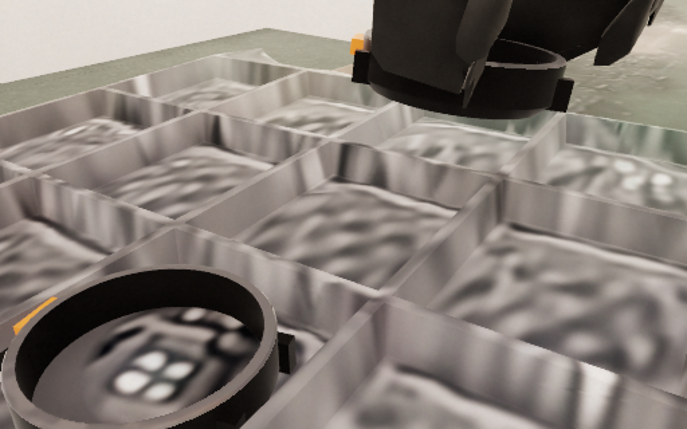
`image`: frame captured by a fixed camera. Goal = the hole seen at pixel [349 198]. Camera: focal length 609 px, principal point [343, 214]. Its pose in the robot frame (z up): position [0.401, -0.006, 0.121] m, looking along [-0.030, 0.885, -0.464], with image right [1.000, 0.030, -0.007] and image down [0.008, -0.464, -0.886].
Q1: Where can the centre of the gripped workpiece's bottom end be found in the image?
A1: [454, 94]

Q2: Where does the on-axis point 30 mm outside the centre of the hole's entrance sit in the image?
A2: [348, 87]

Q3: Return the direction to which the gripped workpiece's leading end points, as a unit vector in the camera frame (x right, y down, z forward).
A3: [-0.11, 0.90, 0.41]

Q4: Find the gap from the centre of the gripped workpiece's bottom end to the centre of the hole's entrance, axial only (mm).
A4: 28 mm

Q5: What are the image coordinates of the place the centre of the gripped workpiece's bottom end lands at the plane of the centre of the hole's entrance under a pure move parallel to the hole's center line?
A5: [445, 200]

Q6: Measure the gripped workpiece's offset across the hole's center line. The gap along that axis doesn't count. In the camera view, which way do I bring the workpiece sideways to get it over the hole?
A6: To the left

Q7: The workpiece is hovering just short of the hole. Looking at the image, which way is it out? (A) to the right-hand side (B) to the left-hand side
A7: A

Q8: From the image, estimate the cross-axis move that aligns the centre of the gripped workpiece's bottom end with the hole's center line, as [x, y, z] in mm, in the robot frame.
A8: [-25.5, 0.6, 0.0]

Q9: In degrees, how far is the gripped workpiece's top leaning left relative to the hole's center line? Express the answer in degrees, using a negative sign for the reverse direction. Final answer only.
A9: -6

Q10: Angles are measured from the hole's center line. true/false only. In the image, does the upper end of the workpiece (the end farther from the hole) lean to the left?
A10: false

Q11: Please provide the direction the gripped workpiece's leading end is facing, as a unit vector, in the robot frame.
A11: [-0.12, -0.06, -0.99]

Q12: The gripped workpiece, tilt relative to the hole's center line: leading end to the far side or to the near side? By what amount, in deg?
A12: Near side, 4°

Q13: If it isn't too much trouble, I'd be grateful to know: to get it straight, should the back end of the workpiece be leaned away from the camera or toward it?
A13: Toward

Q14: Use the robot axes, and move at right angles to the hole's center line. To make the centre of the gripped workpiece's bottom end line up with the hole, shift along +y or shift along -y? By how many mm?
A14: +y, 1 mm

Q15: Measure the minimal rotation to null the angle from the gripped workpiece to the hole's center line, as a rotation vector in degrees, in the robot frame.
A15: [3, -7, 0]
